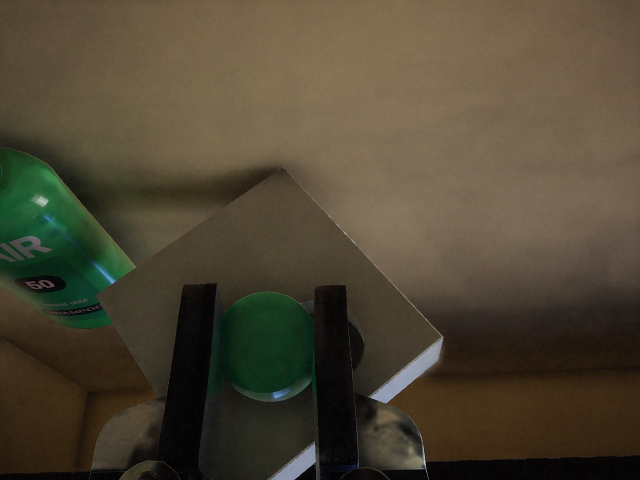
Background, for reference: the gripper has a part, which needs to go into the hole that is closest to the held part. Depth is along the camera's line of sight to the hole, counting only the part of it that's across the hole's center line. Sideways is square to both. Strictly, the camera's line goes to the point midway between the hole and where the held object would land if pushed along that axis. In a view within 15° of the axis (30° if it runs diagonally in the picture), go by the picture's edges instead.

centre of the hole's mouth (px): (316, 342)
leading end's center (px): (271, 351)
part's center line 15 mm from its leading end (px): (264, 339)
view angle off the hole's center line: 19°
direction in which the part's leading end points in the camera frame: [0.02, 0.35, 0.94]
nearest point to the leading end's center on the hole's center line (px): (311, 327)
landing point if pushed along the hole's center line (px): (279, 365)
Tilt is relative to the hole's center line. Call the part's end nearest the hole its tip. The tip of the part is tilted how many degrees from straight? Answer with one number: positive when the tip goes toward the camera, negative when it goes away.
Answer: -9°
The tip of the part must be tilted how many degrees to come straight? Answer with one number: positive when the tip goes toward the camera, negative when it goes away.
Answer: +9°
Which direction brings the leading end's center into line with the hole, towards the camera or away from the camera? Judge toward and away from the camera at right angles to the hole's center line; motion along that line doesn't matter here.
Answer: away
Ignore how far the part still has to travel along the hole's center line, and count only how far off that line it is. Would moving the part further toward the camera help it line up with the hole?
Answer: No
